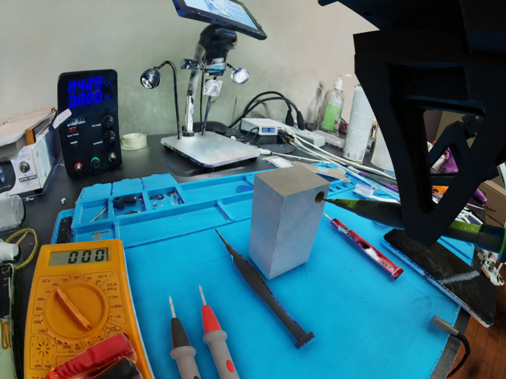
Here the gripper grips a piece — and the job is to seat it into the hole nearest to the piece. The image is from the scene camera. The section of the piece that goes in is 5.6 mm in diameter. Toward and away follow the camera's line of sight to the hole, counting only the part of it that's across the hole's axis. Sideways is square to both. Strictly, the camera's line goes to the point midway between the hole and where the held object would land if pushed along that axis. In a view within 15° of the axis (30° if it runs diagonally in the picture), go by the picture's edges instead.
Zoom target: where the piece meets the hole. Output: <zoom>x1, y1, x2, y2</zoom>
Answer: <zoom>280, 160, 380, 260</zoom>
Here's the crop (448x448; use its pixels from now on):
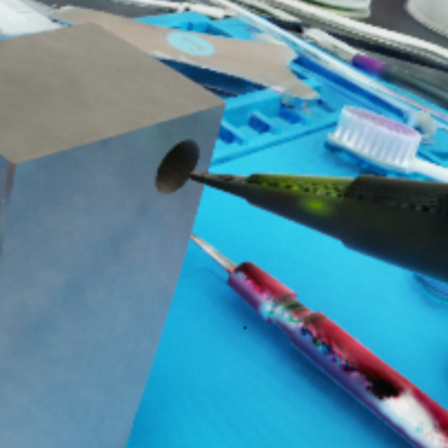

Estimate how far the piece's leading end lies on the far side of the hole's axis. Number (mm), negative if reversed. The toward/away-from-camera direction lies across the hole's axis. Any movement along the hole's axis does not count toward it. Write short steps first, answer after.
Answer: Leading end at [192, 175], hole at [177, 167]
Gap along the axis ≈ 3.1 mm
Pushed straight in, it lands at [177, 165]
Its miss has a component of 1.7 px closer to the camera
Scale that way ≈ 3.68 px/mm
Offset = 1.7 / 3.68 = 0.5 mm
So: -0.5

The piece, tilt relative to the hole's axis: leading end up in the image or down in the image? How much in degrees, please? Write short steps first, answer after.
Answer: Leading end at [192, 175]
30 mm back along its center line: [372, 216]
If it were straight, that would be at [354, 291]
The difference has a component of 69.5 px up in the image
At about 8.09 px/mm, that's 69.5 / 8.09 = 8.6 mm
Its rear end leans asin(8.6 / 30) = 17° that way, so its leading end points down in the image
So: 17 degrees down

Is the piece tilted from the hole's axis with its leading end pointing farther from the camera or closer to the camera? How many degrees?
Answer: 11 degrees farther

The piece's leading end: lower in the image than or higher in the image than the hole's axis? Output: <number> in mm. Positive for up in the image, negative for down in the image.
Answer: 0.2

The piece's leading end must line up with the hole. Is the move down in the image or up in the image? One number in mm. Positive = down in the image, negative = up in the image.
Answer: 0.2

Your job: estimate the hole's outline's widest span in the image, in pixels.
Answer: 61

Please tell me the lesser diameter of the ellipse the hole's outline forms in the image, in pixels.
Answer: 32

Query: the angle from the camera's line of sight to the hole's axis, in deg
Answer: 58

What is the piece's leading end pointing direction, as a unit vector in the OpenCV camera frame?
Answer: [-0.52, -0.14, 0.85]
